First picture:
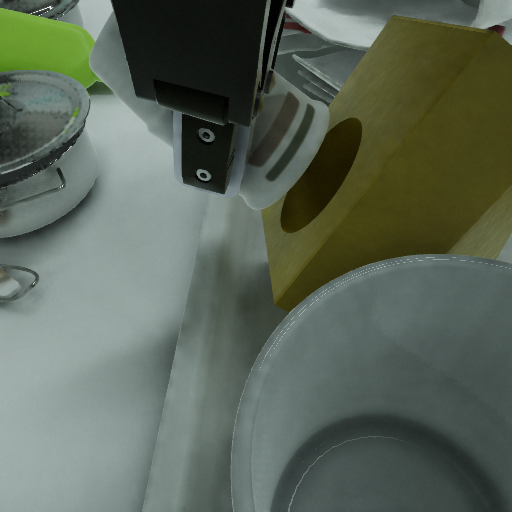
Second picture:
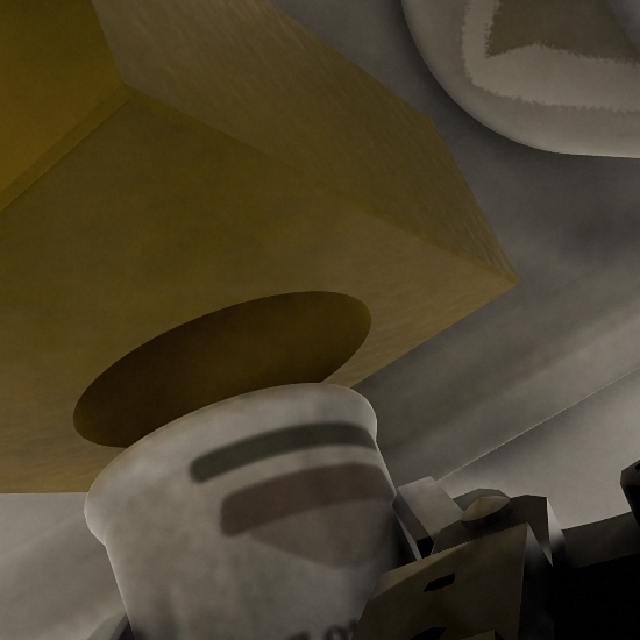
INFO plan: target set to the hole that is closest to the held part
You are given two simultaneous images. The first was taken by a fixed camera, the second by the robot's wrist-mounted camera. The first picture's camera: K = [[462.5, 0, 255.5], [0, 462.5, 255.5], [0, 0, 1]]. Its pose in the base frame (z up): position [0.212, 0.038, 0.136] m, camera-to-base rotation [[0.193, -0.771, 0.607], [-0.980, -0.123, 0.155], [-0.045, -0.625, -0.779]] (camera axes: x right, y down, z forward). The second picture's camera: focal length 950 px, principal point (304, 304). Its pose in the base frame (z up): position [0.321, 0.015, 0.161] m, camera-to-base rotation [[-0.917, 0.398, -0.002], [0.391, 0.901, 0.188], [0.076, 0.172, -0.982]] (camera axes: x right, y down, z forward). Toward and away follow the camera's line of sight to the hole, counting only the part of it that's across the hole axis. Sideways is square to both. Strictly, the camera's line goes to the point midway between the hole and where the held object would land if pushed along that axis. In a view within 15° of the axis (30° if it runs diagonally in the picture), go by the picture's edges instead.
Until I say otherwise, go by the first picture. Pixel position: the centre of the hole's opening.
(317, 175)
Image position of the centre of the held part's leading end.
(287, 158)
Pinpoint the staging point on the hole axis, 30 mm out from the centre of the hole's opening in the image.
(244, 129)
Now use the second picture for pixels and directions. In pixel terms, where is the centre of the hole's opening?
(227, 376)
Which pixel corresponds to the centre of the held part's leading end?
(231, 461)
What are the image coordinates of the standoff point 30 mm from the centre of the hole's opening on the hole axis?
(303, 573)
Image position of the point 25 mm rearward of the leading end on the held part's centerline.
(292, 629)
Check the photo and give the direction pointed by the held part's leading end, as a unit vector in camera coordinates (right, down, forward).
[-0.36, -0.81, 0.47]
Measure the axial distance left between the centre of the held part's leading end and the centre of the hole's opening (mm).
10.9 mm
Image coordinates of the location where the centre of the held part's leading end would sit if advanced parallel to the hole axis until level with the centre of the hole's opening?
(207, 395)
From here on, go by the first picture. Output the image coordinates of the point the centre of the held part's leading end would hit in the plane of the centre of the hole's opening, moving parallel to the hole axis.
(312, 173)
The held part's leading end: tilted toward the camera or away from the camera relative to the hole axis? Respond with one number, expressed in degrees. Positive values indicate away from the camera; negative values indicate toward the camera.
3
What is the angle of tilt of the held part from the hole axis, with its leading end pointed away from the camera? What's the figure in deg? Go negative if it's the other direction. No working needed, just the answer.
3
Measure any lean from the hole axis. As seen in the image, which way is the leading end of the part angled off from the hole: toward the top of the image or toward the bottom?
bottom
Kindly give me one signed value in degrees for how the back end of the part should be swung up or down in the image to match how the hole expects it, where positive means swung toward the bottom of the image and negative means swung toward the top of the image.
+4°
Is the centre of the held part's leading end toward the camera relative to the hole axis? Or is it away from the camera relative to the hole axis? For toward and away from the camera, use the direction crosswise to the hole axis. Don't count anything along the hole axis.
away
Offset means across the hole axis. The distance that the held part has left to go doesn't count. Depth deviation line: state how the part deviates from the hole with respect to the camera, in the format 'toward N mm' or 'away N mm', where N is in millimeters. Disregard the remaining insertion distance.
away 5.7 mm
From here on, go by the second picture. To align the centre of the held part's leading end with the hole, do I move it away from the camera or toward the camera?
toward
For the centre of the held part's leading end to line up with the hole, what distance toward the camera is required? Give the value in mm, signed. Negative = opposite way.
4.3
